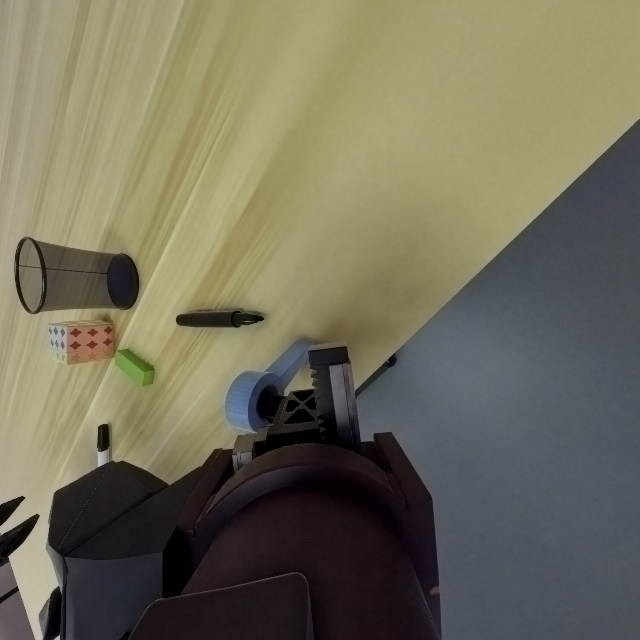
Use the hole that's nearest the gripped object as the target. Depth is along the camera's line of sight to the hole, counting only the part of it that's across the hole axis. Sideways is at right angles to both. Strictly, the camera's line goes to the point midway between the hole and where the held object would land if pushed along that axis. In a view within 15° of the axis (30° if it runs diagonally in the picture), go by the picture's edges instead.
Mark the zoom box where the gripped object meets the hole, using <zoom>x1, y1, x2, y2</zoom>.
<zoom>210, 360, 310, 460</zoom>
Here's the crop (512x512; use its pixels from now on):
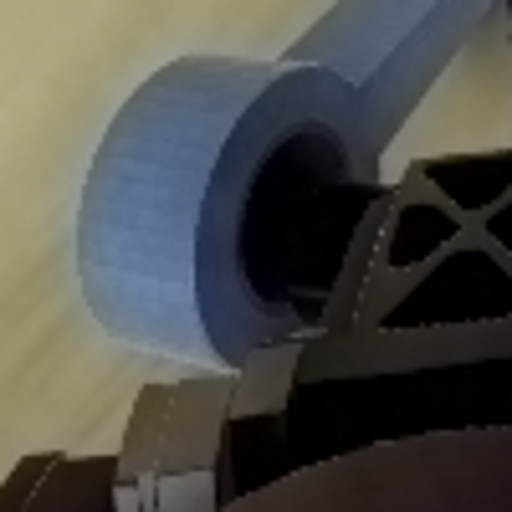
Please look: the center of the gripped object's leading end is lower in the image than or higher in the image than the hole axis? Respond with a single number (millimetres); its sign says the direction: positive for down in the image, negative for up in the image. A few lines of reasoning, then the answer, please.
Leading end at (329, 252), hole at (297, 216)
Gap along the axis ≈ 2.6 mm
Pushed straight in, it lands at (313, 249)
Its miss has a component of 30.0 px down in the image
Scale that way ≈ 8.28 px/mm
Offset = 30.0 / 8.28 = 3.6 mm
Answer: 3.6
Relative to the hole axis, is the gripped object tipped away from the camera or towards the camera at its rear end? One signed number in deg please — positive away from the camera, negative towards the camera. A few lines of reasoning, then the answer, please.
If it were straight, the gripped object would be seen about 56° from end-on
It's seen about 52° from end-on
Its rear end leans 56 - 52 = 4° towards the camera, so its leading end points away from the camera
Answer: -4
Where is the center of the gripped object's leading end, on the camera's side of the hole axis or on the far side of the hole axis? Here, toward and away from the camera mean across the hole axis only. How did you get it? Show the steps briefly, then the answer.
Leading end at (329, 252), hole at (297, 216)
Gap along the axis ≈ 2.6 mm
Pushed straight in, it lands at (313, 249)
Its miss has a component of 23.6 px away from the camera
Scale that way ≈ 4.5 px/mm
Offset = 23.6 / 4.5 = 5.2 mm
Answer: far side
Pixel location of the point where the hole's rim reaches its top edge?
(317, 131)
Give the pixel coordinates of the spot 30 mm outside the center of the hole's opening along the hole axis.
(501, 253)
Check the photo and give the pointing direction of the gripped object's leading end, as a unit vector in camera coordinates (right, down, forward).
[-0.88, 0.08, 0.47]
